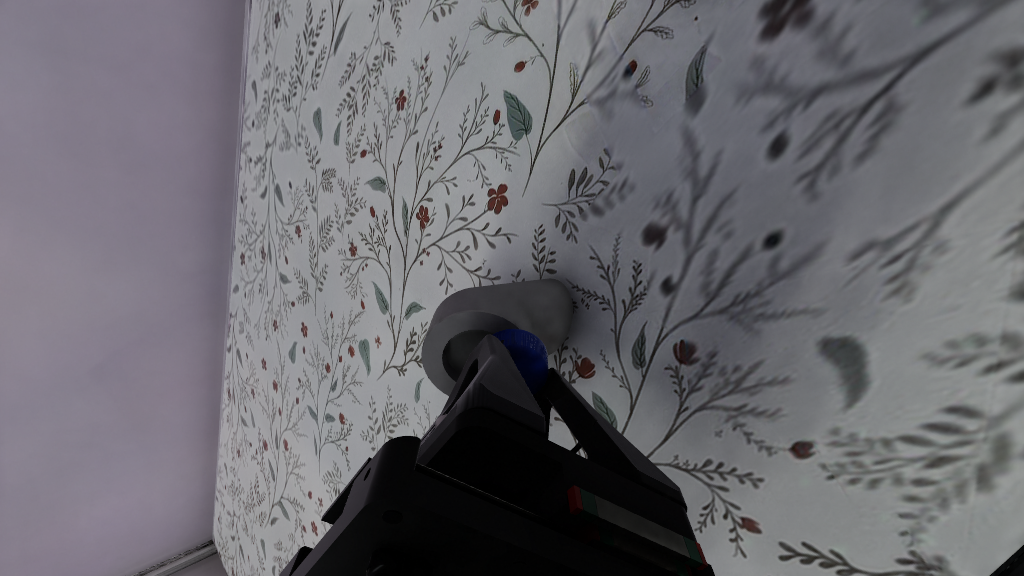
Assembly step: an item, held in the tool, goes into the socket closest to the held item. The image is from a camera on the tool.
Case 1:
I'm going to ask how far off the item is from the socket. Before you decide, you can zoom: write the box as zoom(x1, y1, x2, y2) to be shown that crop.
zoom(390, 220, 620, 450)
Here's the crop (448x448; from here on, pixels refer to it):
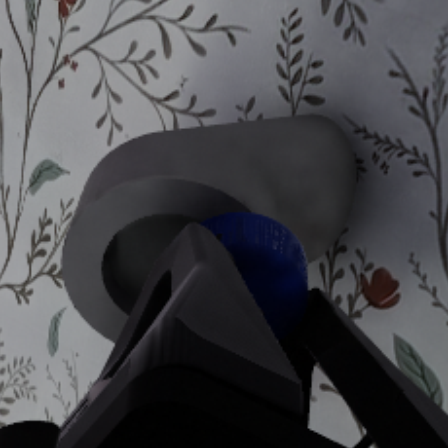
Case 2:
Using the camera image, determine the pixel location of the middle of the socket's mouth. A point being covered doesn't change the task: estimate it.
(170, 273)
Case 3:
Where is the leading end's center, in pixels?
(240, 266)
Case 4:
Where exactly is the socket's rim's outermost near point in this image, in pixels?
(174, 214)
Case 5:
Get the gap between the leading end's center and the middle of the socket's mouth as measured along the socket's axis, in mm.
1.8 mm
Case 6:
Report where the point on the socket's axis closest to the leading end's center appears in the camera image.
(170, 278)
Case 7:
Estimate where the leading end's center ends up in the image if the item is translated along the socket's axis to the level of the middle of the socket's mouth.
(240, 262)
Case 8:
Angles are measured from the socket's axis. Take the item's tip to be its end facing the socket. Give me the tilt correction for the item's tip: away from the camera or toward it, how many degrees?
Away from the camera, 4°
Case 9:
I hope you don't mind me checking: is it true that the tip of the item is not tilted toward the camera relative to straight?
No
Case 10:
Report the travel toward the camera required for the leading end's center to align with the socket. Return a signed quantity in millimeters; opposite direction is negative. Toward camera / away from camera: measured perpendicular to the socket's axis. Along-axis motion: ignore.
-4.7
